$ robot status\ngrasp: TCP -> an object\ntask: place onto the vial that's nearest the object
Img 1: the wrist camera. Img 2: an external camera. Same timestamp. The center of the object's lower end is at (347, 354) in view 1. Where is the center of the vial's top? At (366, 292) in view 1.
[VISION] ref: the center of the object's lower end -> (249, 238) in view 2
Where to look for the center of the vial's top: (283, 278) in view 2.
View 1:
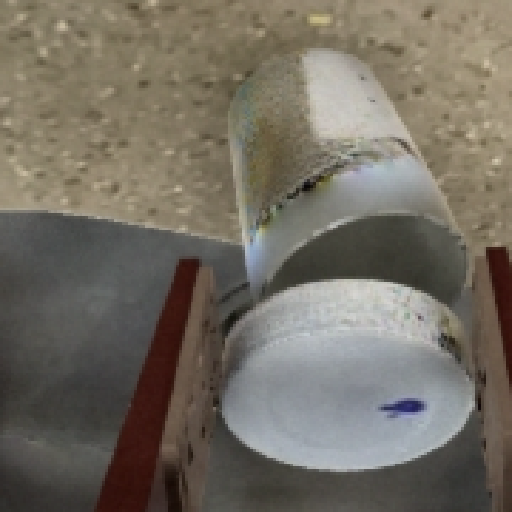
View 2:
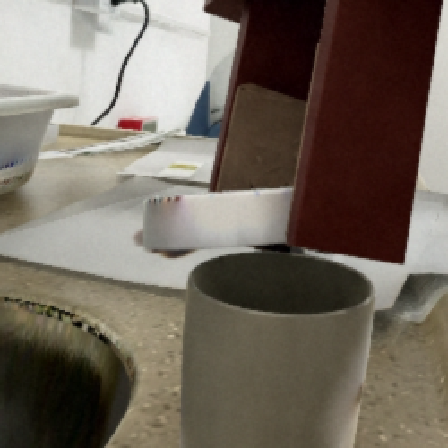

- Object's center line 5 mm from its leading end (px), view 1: (348, 380)
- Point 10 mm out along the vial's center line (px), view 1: (382, 337)
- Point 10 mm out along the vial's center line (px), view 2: (287, 231)
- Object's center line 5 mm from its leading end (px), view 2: (248, 214)
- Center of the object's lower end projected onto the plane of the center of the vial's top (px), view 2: (245, 272)
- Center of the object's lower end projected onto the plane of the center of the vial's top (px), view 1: (338, 322)
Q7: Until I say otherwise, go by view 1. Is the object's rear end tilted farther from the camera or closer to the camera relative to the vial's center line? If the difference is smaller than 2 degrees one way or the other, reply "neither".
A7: neither
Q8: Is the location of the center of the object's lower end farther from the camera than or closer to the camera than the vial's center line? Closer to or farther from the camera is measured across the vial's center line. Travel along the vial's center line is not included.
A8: Farther
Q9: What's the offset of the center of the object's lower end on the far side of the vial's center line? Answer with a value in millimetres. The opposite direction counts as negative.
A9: 5.3
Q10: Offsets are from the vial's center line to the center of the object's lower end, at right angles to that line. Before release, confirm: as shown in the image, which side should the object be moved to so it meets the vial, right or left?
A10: Right
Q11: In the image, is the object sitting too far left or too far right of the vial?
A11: Left
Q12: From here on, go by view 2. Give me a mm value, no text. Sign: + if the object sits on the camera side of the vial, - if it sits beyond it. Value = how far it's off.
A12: -2.5
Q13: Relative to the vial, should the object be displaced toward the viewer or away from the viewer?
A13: Toward the viewer
